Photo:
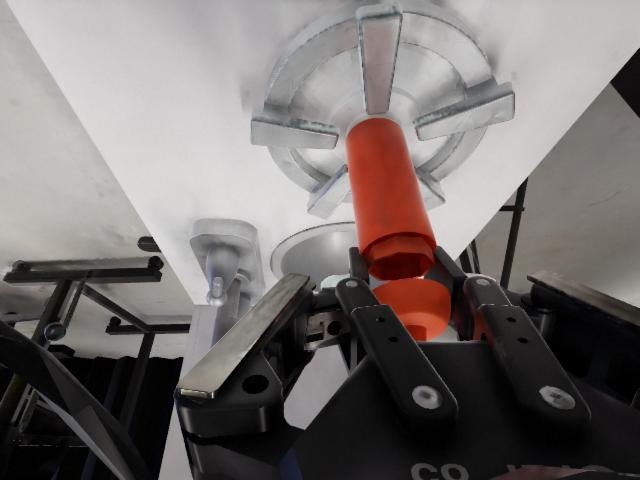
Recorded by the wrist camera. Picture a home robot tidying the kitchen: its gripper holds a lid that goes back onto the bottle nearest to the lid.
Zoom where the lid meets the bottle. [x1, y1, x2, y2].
[350, 210, 510, 370]
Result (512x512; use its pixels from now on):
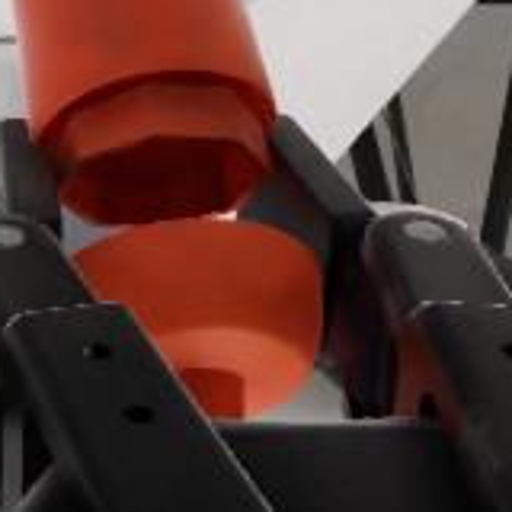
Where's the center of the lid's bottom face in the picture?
(177, 291)
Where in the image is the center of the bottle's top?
(161, 186)
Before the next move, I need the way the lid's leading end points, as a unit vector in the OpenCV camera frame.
[0.02, -0.77, 0.64]
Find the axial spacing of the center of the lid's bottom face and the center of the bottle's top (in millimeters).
15.6
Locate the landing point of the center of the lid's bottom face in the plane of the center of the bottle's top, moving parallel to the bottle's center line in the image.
(161, 185)
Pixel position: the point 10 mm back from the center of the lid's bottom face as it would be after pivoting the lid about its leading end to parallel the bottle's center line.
(189, 366)
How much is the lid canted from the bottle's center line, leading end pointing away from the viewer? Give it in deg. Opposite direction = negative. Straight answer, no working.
7
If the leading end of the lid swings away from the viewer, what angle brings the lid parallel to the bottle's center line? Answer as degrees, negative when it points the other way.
-7
